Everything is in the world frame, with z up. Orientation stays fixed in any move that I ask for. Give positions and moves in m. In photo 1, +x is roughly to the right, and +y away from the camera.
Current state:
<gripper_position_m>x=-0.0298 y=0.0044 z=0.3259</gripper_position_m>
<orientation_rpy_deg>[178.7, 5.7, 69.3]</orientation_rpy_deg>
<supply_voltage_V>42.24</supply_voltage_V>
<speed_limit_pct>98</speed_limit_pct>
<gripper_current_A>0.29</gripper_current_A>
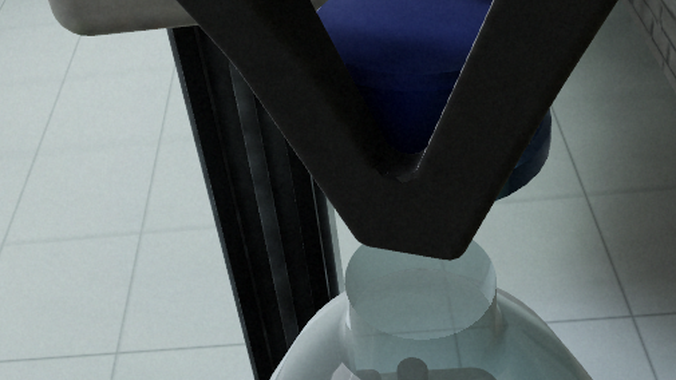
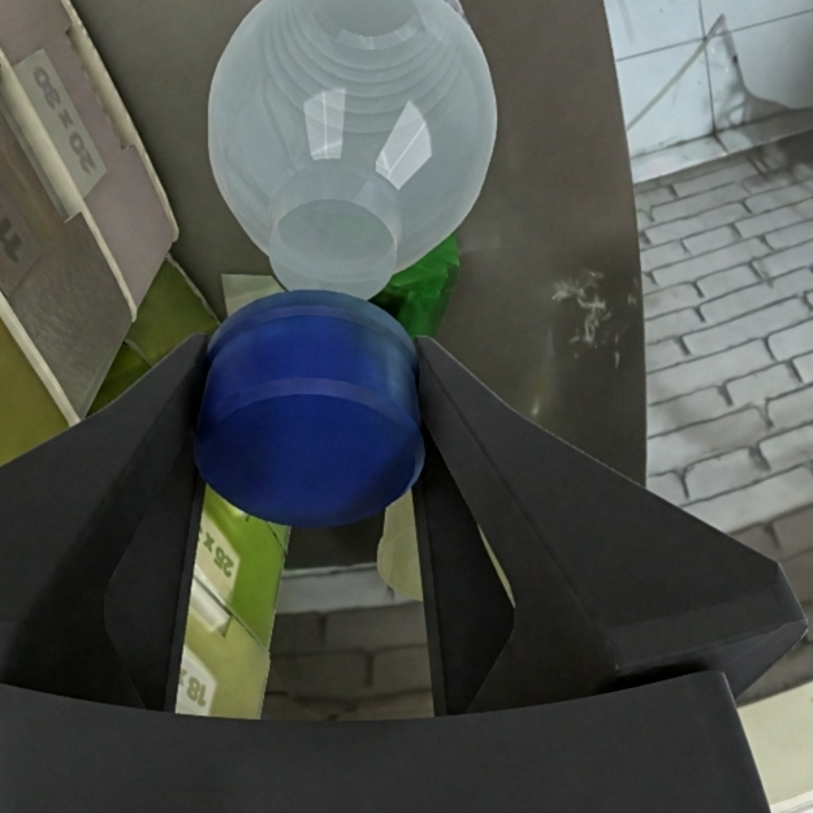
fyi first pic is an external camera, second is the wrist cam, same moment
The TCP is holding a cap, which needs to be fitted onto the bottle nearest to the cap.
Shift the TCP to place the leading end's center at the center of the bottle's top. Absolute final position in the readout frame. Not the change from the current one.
x=-0.0320 y=0.0059 z=0.2931
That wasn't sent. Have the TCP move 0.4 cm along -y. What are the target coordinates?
x=-0.0298 y=0.0004 z=0.3259
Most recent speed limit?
98%
